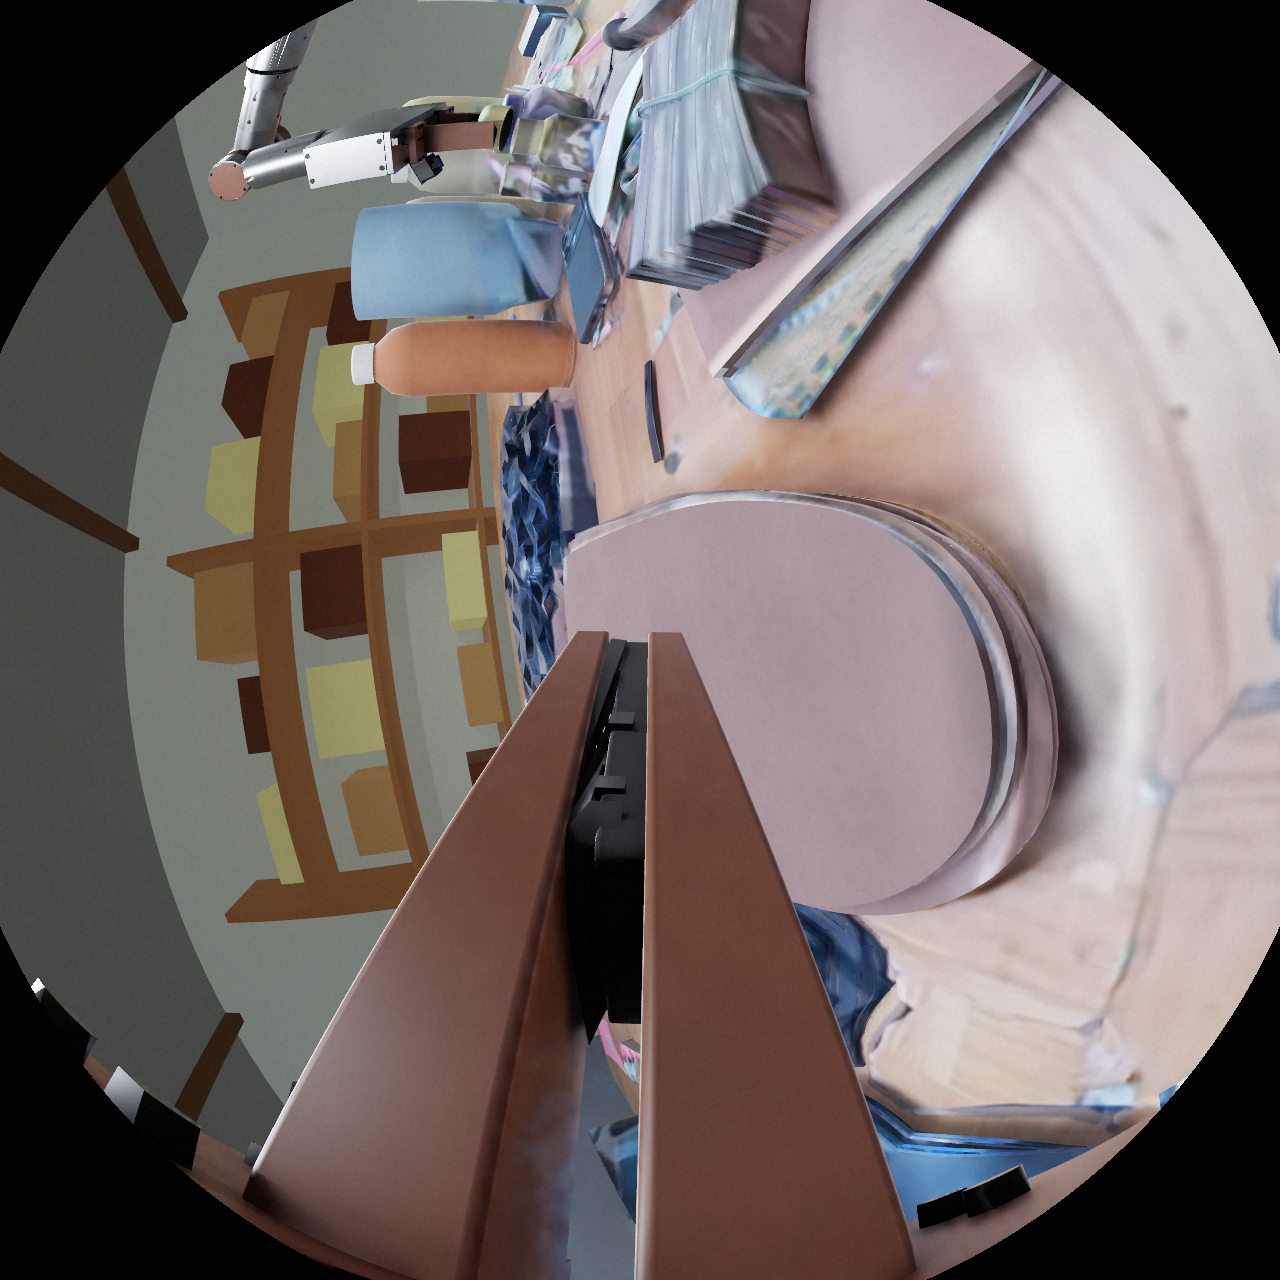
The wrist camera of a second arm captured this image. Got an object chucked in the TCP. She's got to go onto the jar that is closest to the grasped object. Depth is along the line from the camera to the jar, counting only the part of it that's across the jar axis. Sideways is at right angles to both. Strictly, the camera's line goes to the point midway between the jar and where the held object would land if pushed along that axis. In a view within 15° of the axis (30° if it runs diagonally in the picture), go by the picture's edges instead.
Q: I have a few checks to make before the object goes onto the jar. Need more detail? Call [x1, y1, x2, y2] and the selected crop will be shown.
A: [460, 80, 560, 180]
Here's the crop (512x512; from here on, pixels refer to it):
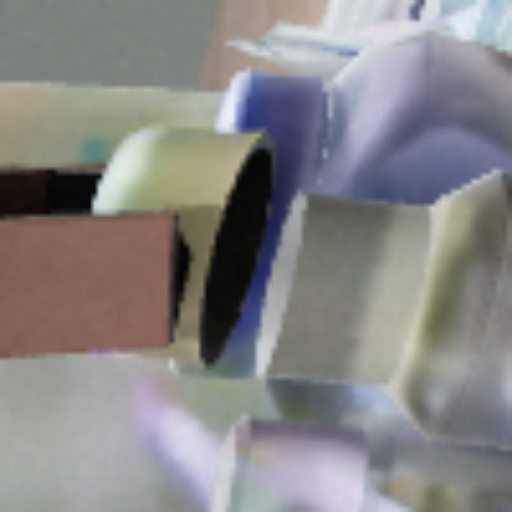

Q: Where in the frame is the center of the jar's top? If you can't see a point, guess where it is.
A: [279, 284]

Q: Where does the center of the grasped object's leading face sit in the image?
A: [237, 249]

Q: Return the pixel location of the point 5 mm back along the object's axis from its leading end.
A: [209, 247]

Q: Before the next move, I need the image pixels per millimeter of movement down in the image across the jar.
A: 5.0

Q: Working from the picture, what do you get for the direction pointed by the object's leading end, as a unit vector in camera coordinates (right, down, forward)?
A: [0.96, 0.11, 0.27]

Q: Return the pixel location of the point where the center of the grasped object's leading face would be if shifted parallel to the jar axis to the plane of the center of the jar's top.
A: [278, 253]

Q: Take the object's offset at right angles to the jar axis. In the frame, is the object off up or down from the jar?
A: up

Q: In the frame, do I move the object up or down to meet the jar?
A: down

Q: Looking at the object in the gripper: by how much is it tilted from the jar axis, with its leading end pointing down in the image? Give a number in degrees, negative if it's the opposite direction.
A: 2

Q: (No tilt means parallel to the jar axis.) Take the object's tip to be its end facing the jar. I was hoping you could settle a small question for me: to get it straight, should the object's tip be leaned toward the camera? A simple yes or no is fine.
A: No
